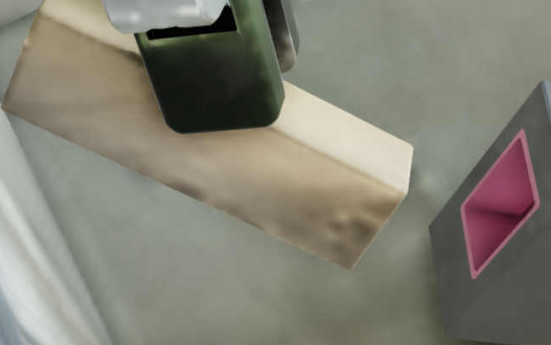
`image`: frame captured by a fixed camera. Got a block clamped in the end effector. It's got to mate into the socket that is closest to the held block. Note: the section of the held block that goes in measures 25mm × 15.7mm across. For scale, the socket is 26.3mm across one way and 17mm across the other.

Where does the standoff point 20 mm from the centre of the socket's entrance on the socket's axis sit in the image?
[409, 191]
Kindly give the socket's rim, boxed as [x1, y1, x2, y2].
[463, 135, 535, 273]
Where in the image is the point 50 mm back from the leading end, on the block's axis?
[153, 101]
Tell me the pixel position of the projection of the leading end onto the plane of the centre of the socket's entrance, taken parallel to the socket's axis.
[484, 225]
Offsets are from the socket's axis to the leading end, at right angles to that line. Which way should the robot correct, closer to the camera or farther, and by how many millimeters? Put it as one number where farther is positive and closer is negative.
-4 mm
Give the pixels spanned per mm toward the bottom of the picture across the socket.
4.8
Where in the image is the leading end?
[382, 209]
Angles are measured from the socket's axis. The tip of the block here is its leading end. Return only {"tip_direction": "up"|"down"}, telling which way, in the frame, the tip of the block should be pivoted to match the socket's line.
{"tip_direction": "up"}
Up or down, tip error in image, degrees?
Down 16°
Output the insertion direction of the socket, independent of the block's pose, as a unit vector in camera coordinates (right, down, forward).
[0.91, 0.17, 0.37]
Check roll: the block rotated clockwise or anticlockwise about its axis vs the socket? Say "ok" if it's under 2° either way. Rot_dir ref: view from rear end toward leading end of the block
anticlockwise
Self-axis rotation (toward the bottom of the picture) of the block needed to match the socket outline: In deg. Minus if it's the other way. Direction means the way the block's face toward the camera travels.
+9
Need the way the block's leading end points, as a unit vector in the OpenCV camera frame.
[0.88, 0.43, 0.23]
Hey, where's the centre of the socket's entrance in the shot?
[497, 205]
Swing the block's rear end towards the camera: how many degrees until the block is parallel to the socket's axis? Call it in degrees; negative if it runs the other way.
+8
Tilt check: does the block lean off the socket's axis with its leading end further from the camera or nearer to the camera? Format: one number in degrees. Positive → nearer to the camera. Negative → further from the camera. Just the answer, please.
+8
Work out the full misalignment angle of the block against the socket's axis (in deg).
17°
